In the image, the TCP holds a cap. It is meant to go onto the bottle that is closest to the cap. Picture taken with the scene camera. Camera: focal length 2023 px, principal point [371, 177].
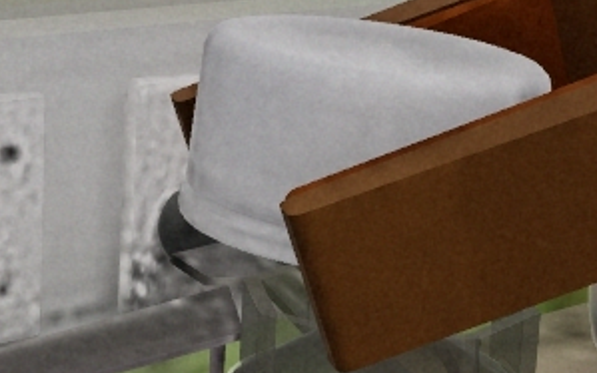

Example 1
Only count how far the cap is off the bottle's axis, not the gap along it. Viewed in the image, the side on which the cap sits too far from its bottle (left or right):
Left
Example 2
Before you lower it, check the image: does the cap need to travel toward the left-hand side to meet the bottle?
No
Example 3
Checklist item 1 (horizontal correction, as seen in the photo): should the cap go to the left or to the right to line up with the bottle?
Right
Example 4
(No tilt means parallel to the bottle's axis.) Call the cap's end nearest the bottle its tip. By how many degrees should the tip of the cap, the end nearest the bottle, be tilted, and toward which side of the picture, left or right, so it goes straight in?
4° to the right
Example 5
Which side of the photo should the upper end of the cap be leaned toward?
The left.
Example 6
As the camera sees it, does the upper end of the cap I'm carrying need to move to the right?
No
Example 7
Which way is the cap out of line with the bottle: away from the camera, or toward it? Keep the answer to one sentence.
It is out of line away from the camera.
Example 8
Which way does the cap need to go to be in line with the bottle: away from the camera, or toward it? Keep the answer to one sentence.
It needs to go toward the camera.
